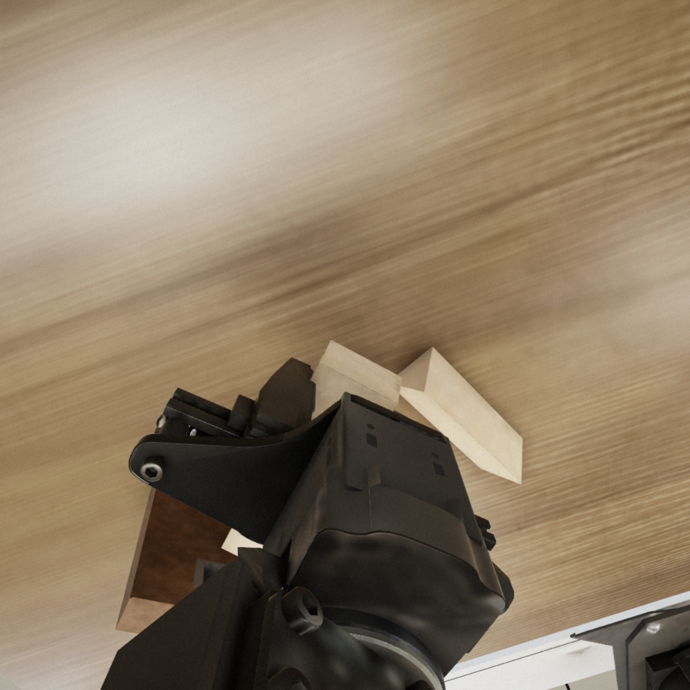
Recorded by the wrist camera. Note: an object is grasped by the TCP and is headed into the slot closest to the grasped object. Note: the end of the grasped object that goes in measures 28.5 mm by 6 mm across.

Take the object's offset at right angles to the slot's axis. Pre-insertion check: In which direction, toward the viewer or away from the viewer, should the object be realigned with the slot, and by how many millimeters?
Away from the viewer, 2.9 mm
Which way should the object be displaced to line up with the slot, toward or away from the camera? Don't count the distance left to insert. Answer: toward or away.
away
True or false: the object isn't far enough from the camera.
True
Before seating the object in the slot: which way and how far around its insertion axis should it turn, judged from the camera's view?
counterclockwise 17.6°
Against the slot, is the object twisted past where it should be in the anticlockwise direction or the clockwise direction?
clockwise
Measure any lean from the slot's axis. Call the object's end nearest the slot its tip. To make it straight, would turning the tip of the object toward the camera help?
No
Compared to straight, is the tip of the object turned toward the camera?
Yes
